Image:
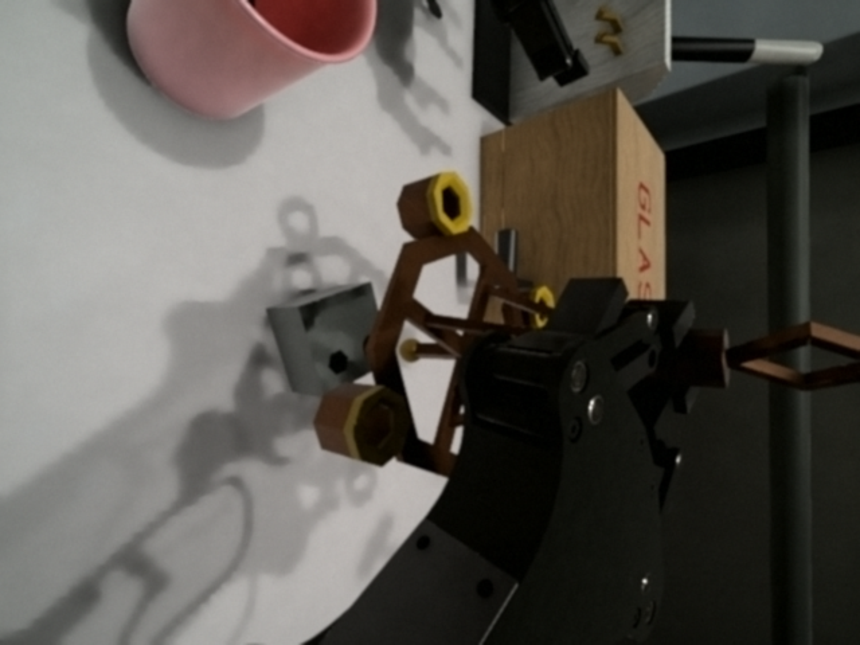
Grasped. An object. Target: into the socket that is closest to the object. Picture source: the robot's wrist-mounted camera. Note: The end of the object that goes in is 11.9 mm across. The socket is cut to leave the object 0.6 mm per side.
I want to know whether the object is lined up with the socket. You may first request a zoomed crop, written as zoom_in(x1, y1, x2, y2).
zoom_in(300, 230, 490, 420)
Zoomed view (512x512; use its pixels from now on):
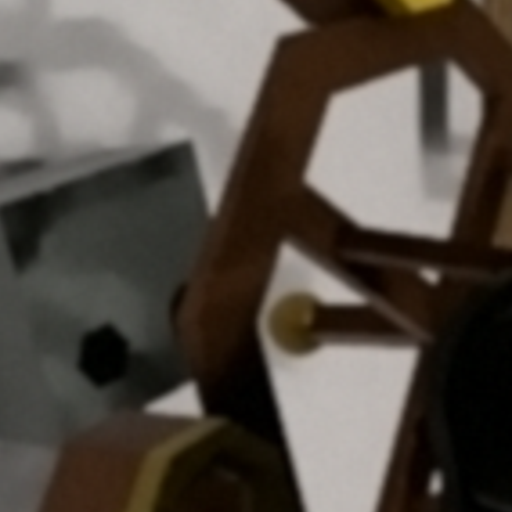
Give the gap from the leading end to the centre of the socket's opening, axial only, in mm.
26.9 mm
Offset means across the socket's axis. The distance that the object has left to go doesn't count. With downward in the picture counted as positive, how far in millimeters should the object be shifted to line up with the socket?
-1.6 mm
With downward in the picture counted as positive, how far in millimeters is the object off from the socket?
+1.6 mm
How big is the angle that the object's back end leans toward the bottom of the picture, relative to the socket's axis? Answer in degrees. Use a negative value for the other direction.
-1
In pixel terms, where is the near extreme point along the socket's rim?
x=169, y=309
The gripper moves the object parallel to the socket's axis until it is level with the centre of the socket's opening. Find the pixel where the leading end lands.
x=181, y=317
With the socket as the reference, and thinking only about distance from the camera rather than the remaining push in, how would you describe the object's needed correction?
Further from the camera
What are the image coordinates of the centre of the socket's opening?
x=194, y=310
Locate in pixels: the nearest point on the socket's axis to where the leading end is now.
x=288, y=315
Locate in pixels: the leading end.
x=276, y=323
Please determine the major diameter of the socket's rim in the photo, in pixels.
65 px
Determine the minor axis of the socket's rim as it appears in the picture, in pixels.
49 px
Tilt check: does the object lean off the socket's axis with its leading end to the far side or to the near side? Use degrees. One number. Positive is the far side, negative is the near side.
-1
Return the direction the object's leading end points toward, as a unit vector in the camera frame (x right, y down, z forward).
[-0.76, 0.03, 0.65]
